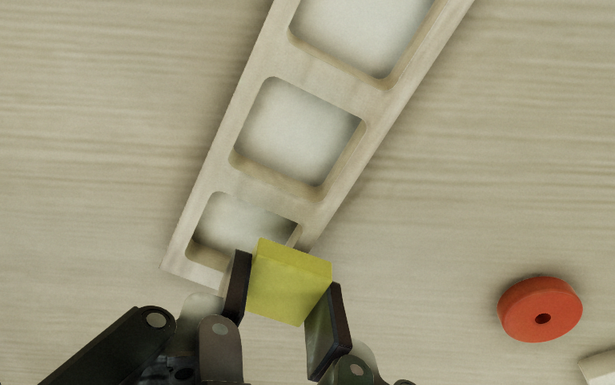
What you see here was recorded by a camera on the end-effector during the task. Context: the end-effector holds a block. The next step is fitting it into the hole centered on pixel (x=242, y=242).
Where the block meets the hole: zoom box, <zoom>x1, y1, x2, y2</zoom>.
<zoom>110, 35, 460, 385</zoom>
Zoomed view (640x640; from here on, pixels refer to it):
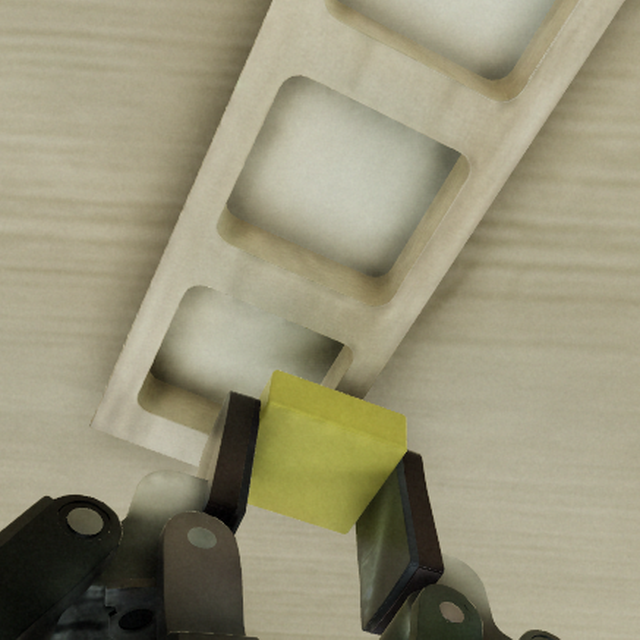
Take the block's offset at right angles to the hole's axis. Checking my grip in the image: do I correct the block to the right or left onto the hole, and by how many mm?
Left, 18.0 mm
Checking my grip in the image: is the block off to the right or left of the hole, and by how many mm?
Right, 18.0 mm
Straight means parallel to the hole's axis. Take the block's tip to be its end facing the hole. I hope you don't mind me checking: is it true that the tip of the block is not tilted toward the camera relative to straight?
No
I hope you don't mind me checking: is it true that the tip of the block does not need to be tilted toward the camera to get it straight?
Yes
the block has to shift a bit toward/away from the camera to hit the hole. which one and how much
toward, 7.5 mm
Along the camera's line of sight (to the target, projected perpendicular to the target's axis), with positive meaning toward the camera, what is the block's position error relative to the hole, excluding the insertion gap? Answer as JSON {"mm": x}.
{"mm": -7.5}
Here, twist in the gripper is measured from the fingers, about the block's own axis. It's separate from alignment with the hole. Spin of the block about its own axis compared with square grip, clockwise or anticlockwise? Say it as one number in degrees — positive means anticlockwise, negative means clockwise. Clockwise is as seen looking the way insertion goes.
0
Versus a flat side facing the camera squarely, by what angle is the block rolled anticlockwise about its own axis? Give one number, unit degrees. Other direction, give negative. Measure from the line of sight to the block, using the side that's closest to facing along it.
-18
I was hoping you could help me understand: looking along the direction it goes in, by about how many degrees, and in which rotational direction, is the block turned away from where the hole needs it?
2° counterclockwise
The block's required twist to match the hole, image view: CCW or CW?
CW
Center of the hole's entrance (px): [243, 379]
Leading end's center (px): [314, 437]
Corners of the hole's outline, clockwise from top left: [190, 279], [360, 350], [287, 464], [132, 405]
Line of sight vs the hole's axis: 40°
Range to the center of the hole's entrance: 18.7 cm
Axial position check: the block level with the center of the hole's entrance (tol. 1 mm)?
No
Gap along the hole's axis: 7.5 mm
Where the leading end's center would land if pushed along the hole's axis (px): [316, 414]
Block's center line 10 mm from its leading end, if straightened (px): [311, 469]
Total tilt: 3°
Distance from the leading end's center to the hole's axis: 19.5 mm
